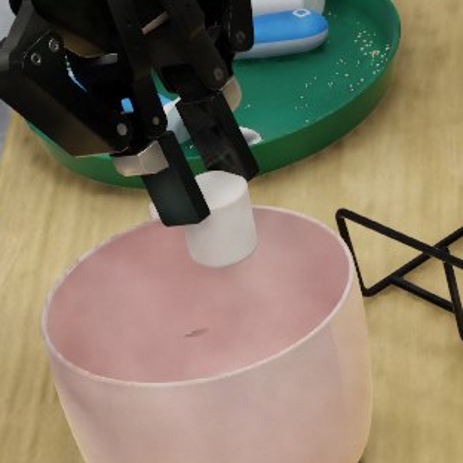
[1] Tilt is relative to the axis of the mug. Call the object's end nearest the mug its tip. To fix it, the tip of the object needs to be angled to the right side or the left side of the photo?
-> It needs to be angled to the right side.
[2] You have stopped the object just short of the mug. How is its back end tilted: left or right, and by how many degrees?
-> Right, 1.7°
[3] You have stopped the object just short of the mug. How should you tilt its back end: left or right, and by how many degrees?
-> Left, 1.7°
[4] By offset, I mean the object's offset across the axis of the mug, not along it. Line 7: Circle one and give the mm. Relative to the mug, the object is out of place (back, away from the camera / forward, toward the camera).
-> Back, away from the camera, 6.8 mm
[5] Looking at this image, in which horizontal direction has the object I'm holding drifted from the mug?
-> To the right.
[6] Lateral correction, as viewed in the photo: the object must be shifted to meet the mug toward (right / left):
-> Left
